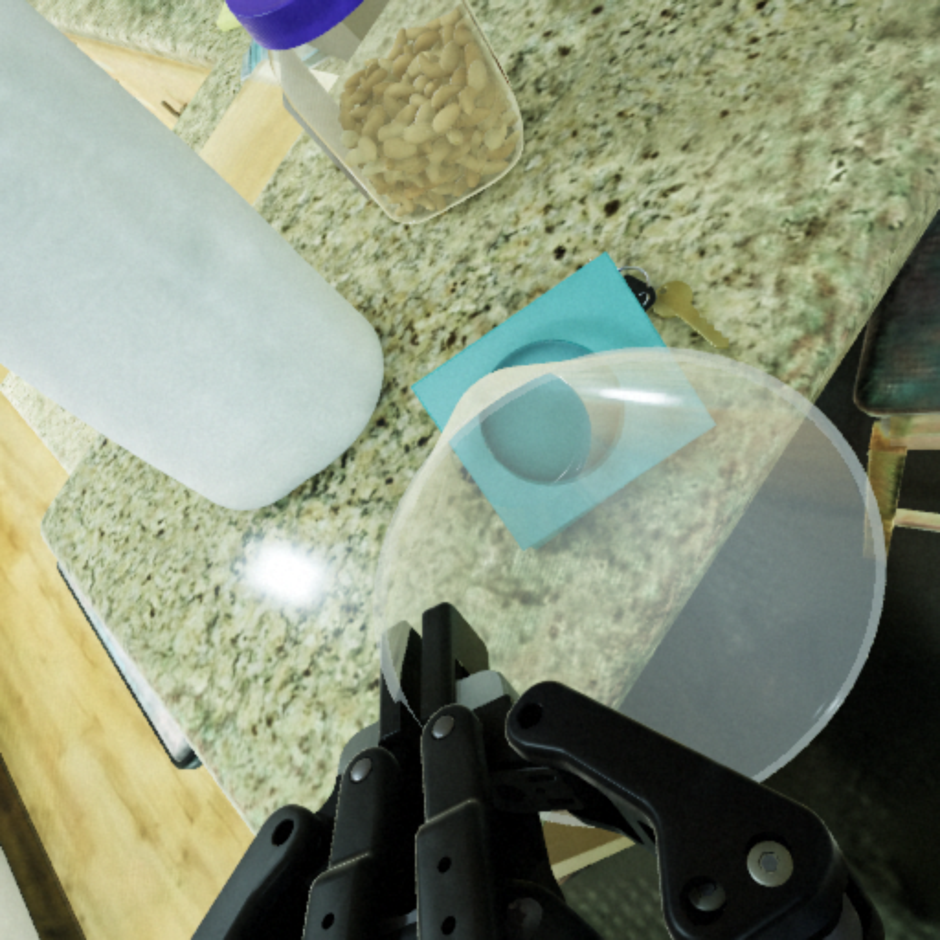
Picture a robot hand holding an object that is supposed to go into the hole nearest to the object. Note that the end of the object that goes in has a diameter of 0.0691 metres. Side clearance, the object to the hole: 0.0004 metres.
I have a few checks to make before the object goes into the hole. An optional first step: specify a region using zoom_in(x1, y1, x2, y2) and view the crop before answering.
zoom_in(290, 230, 780, 720)
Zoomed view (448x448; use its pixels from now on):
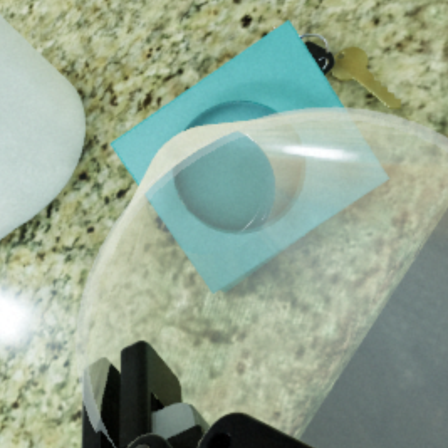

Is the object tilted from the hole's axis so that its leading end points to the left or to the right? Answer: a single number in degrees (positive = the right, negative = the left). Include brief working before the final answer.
Leading end at (209, 189)
50 mm back along its center line: (224, 212)
If it were straight, that would be at (215, 200)
The difference has a component of 8.6 px to the right
At about 2.27 px/mm, that's 8.6 / 2.27 = 3.8 mm
Its back end leans asin(3.8 / 50) = 4° that way, so its leading end points to the left
=> -4

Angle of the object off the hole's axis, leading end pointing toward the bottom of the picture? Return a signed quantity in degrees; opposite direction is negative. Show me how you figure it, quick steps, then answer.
Leading end at (209, 189)
50 mm back along its center line: (224, 212)
If it were straight, that would be at (215, 200)
The difference has a component of 11.4 px toward the bottom of the picture
At about 2.25 px/mm, that's 11.4 / 2.25 = 5.1 mm
Its back end leans asin(5.1 / 50) = 6° that way, so its leading end points toward the top of the picture
=> -6

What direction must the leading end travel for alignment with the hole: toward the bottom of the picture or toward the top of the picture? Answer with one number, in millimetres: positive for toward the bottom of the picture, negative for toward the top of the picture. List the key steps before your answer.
Leading end at (209, 189), hole at (239, 168)
Gap along the axis ≈ 4.4 mm
Pushed straight in, it lands at (208, 189)
Its miss has a component of 20.8 px toward the bottom of the picture
Scale that way ≈ 1.9 px/mm
Offset = 20.8 / 1.9 = 10.9 mm
=> -10.9
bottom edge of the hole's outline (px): (238, 234)
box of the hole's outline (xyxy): [172, 100, 306, 234]
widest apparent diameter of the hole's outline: 135 px
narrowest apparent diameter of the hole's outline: 132 px
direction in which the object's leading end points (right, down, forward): [-0.06, -0.24, 0.97]
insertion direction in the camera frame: [0.01, -0.14, 0.99]
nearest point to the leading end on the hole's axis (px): (240, 168)
